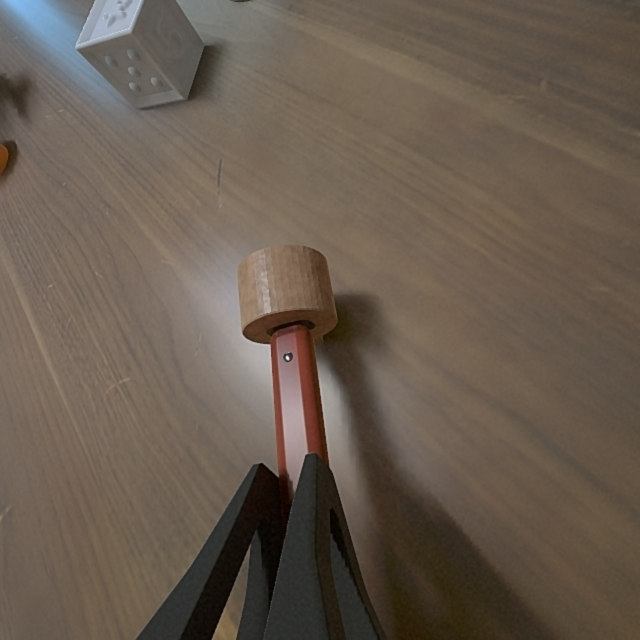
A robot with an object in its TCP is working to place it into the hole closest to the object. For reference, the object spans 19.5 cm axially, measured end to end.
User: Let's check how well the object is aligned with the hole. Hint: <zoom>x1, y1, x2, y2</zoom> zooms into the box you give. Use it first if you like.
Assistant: <zoom>180, 280, 380, 480</zoom>
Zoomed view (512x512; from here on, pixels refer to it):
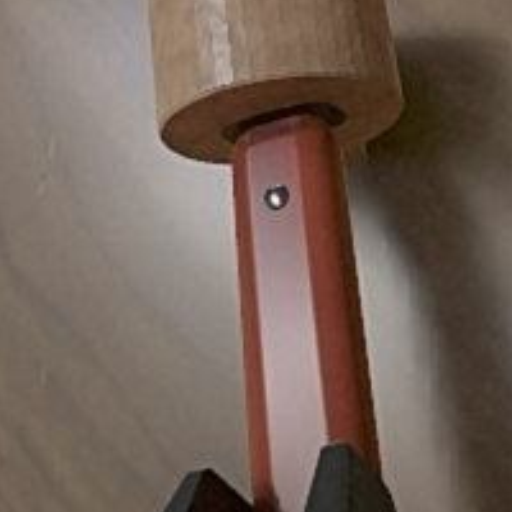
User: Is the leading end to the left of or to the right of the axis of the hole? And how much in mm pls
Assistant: right, 0.1 mm
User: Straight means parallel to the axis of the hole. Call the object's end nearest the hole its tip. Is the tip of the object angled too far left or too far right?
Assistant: Too far right
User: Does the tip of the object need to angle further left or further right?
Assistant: Further left
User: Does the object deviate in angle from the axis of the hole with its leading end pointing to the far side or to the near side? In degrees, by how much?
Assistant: far side, 6.3°
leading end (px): (284, 126)
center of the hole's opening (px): (283, 125)
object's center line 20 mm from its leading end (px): (295, 245)
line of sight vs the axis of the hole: 69.7°
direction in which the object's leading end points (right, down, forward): [-0.12, -0.88, 0.46]
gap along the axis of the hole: 1.1 mm
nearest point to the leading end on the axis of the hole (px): (284, 131)
